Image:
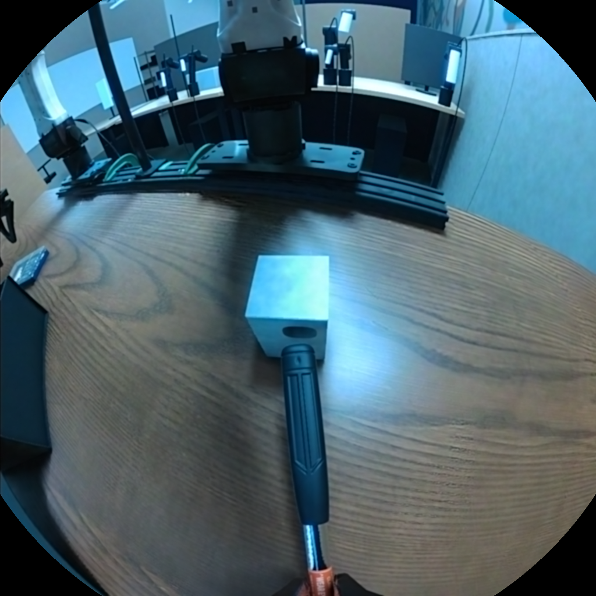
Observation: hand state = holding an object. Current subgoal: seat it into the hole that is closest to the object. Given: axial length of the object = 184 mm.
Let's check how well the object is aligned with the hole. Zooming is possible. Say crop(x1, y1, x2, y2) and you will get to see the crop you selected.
crop(120, 240, 350, 470)
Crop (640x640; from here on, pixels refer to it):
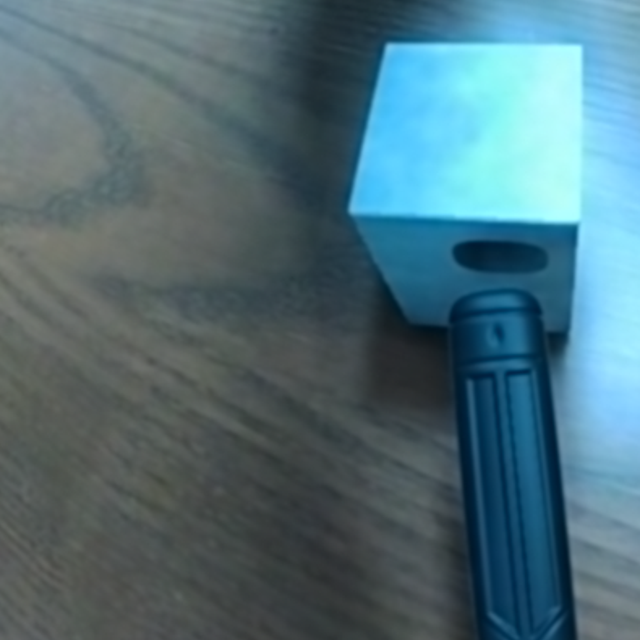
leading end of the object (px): x=493, y=294
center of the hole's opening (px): x=500, y=257
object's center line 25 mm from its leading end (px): x=507, y=438
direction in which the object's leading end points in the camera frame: [-0.09, -0.83, 0.55]
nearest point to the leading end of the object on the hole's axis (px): x=495, y=316
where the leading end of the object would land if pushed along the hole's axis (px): x=499, y=231
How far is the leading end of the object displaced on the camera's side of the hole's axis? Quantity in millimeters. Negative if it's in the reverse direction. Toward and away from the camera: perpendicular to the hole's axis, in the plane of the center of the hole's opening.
11.3
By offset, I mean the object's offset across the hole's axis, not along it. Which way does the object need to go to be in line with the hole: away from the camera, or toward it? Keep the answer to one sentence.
It needs to go away from the camera.
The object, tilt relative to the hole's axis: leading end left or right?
left
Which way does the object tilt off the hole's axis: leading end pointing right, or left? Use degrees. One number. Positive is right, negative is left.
-10
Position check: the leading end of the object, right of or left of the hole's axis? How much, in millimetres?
0.6 mm left
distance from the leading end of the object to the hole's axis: 11.3 mm
